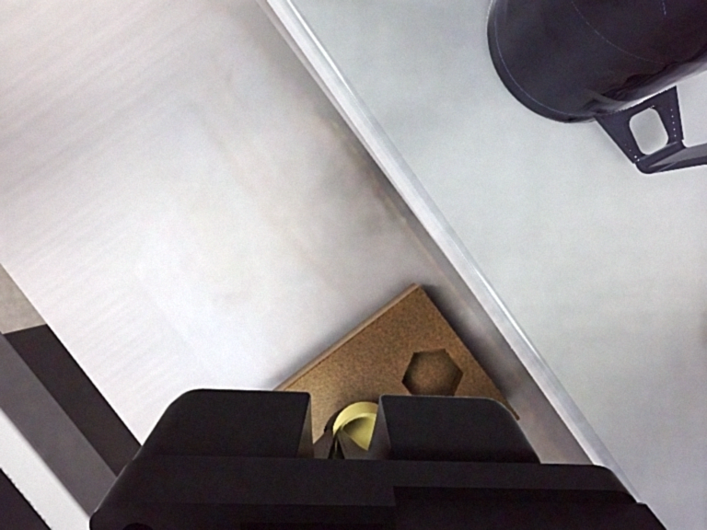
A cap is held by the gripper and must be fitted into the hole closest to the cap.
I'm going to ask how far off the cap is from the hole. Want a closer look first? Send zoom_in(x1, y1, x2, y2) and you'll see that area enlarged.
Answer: zoom_in(280, 330, 460, 510)
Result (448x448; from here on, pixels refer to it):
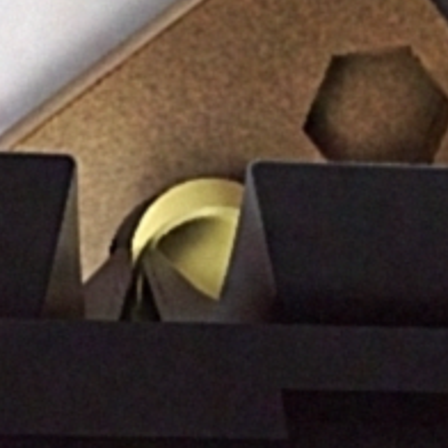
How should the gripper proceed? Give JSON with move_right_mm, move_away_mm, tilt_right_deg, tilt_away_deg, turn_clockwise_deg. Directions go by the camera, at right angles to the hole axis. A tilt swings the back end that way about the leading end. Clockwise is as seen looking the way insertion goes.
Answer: {"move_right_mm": -4.9, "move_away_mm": 6.9, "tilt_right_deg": 0, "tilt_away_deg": 2, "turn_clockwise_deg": 0}
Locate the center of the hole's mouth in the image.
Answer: [187, 265]
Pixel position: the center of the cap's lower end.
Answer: [210, 255]
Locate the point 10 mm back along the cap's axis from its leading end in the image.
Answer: [213, 284]
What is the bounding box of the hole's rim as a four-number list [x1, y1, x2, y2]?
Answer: [107, 187, 265, 343]
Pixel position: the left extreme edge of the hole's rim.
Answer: [108, 274]
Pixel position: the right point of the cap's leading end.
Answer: [288, 247]
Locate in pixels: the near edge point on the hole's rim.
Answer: [179, 187]
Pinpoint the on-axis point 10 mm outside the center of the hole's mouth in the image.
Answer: [189, 295]
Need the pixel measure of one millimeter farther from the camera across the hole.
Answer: 4.7
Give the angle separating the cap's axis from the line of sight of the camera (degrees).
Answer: 27
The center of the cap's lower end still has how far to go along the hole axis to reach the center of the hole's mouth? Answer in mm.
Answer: 9 mm
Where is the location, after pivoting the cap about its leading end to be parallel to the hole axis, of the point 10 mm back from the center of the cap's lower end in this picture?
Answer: [214, 286]
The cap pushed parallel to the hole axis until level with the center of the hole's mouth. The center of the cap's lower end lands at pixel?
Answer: [207, 231]
